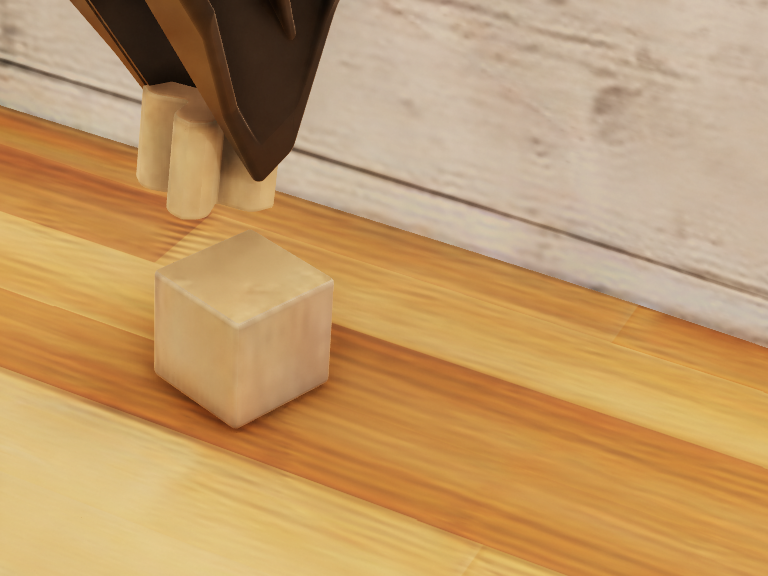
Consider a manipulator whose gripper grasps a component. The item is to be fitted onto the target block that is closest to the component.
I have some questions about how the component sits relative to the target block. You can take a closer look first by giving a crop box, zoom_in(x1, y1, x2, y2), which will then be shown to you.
zoom_in(0, 40, 400, 440)
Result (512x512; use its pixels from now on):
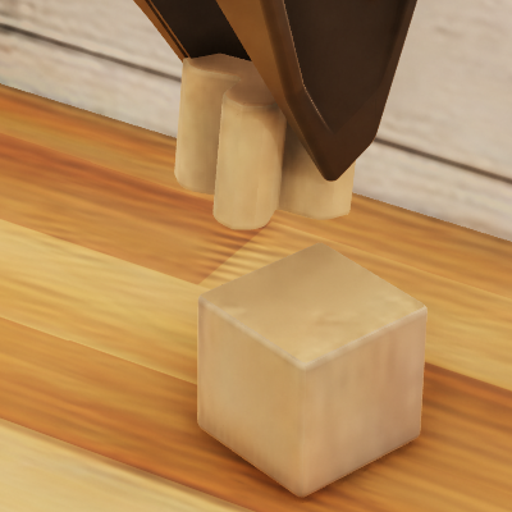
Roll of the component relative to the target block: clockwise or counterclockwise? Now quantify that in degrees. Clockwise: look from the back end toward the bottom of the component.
13.9 degrees clockwise
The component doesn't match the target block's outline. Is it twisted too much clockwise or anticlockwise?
clockwise
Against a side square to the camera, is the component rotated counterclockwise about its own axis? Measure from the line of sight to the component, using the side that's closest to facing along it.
Yes
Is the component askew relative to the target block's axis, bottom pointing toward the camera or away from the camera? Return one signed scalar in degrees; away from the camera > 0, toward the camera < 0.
-5.1
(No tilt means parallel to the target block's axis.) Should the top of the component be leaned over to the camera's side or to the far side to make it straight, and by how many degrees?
To the camera's side, 5.1 degrees.
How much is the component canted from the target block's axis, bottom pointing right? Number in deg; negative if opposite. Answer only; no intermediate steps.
-3.9
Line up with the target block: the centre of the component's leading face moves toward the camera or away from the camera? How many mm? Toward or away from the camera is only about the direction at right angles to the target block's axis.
15.7 mm toward
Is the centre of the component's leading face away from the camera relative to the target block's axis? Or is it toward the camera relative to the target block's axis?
Away
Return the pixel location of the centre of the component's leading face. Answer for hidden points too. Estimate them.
(260, 196)
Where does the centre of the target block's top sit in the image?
(313, 298)
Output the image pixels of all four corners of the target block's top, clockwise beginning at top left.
(194, 292), (320, 237), (431, 304), (304, 364)
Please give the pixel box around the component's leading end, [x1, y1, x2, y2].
[166, 159, 354, 236]
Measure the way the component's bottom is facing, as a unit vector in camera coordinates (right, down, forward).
[-0.13, 0.88, 0.46]
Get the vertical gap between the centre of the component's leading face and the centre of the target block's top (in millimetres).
11.8
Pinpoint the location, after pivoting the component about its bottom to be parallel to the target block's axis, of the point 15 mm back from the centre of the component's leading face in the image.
(261, 124)
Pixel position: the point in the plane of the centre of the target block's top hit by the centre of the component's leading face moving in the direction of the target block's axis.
(259, 251)
